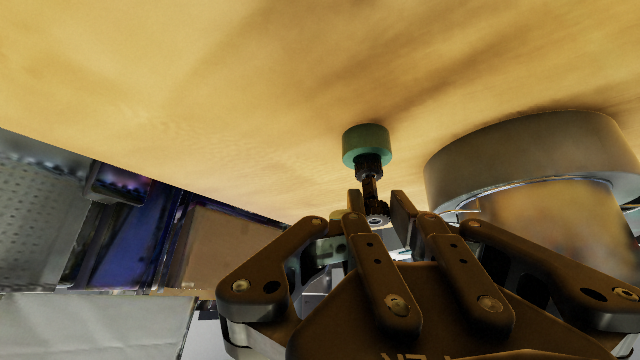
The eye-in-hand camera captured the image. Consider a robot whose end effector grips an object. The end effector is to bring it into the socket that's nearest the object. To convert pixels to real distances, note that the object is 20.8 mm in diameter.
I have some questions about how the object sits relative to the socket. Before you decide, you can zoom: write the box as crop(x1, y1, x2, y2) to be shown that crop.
crop(300, 130, 410, 240)
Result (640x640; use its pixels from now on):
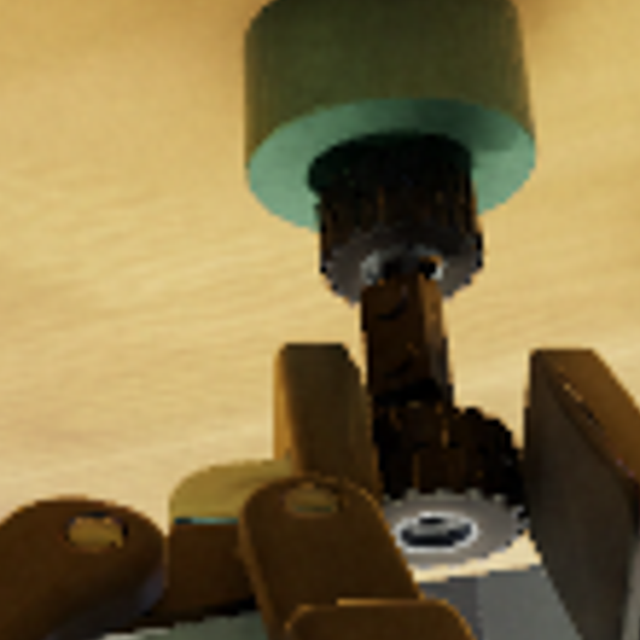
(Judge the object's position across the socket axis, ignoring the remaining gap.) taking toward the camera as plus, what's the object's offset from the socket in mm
-2.9 mm
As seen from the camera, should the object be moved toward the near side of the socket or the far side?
near
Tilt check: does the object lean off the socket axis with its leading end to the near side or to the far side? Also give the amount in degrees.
Far side, 11 degrees
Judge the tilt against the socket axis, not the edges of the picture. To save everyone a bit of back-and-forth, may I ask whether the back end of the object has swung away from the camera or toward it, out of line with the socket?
Toward
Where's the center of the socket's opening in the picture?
(389, 173)
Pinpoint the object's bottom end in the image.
(394, 200)
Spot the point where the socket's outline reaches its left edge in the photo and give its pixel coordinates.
(306, 181)
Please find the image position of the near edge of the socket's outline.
(386, 131)
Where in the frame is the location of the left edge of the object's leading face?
(315, 208)
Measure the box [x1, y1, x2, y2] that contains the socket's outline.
[306, 130, 474, 213]
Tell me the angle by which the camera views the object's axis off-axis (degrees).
51 degrees
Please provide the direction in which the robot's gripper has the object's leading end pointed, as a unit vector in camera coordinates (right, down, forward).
[0.02, -0.81, 0.59]
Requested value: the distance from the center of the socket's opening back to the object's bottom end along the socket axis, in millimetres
2.4 mm
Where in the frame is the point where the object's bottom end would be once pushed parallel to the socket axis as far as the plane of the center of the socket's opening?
(393, 184)
